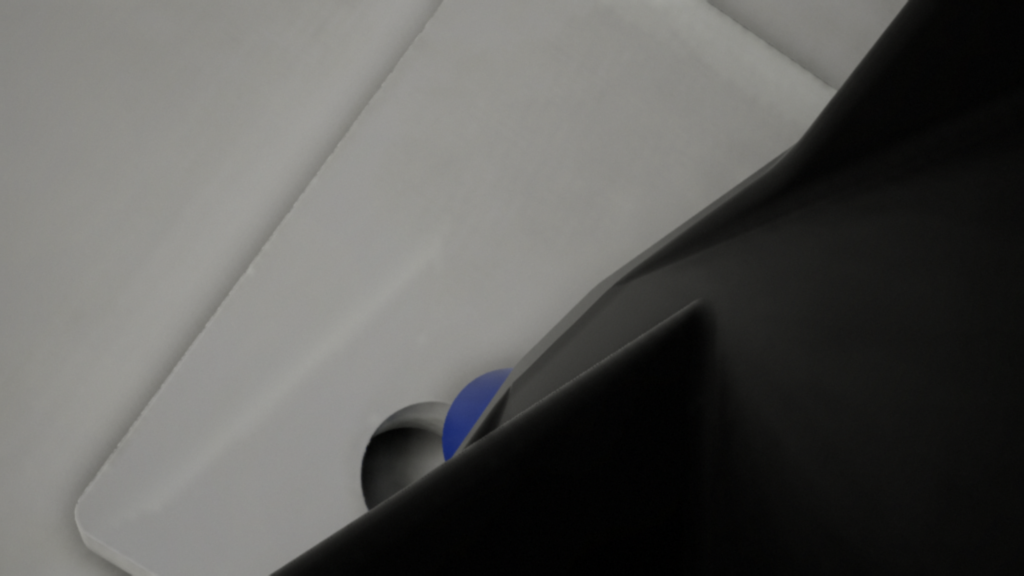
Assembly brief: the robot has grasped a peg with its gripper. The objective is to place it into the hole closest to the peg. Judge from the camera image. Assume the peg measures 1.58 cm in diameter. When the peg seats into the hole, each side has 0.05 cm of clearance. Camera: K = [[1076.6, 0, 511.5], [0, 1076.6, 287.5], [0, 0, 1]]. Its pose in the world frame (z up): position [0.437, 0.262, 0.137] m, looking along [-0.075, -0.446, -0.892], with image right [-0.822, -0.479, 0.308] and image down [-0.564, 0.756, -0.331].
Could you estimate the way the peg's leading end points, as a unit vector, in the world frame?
[0.11, -0.21, -0.97]
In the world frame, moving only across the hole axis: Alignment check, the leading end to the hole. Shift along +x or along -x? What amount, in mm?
4.2 mm +x
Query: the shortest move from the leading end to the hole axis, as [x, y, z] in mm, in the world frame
[4.2, 6.7, 0.0]
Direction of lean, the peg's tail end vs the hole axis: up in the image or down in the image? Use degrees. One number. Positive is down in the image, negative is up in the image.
14
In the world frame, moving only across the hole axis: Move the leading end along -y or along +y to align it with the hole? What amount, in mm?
6.7 mm +y
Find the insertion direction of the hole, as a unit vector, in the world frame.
[0.00, 0.00, -1.00]
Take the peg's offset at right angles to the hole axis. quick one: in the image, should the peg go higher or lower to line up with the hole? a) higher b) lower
b
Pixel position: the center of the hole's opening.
(437, 476)
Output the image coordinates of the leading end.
(510, 439)
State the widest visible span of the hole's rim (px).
154
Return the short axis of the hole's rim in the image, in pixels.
145
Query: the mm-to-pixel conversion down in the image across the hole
8.9
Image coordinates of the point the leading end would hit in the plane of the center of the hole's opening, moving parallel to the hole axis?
(497, 447)
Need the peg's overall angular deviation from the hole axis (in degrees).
14
